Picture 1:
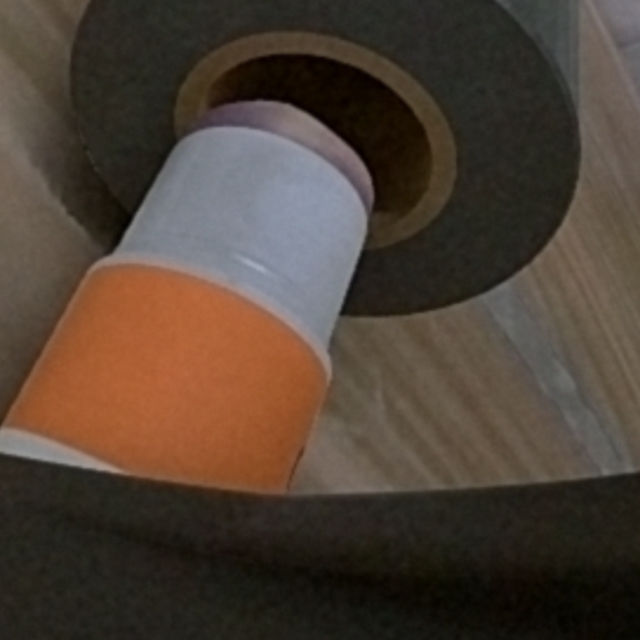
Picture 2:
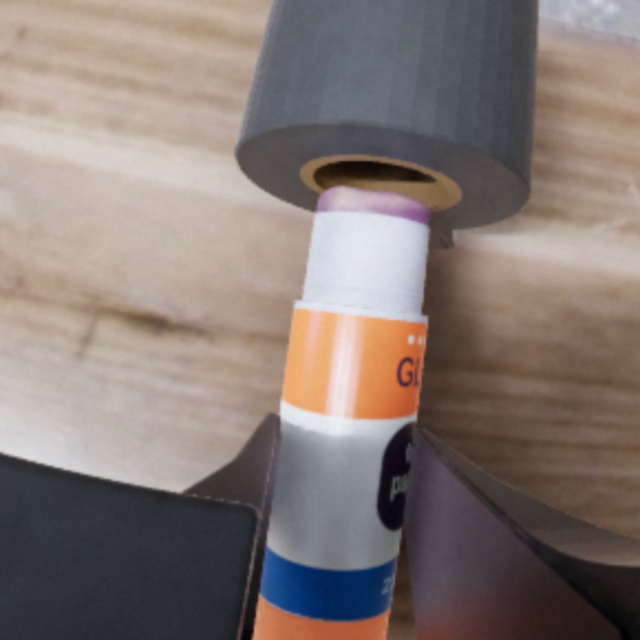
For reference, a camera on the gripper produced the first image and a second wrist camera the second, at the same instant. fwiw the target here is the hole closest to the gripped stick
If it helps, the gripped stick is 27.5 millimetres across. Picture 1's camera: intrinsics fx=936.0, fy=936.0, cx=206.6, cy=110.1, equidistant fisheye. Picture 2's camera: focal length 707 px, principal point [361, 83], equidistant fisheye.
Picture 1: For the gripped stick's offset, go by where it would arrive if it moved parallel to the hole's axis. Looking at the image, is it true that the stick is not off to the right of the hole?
Yes

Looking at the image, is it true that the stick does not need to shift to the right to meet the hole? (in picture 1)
No

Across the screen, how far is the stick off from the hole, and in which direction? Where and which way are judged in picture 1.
2.8 mm to the left

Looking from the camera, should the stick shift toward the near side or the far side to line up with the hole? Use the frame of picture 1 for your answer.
Near side

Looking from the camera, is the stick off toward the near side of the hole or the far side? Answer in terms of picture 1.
Far side

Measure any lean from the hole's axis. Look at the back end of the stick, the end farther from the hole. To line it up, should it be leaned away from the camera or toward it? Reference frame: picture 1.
Toward it

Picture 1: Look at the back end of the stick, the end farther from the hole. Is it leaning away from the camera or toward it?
Away

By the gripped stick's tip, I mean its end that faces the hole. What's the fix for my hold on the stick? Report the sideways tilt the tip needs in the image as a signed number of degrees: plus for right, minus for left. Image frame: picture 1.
-3°

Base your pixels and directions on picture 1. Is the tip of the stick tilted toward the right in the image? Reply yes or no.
yes

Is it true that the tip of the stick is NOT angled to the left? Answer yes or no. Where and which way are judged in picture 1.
yes
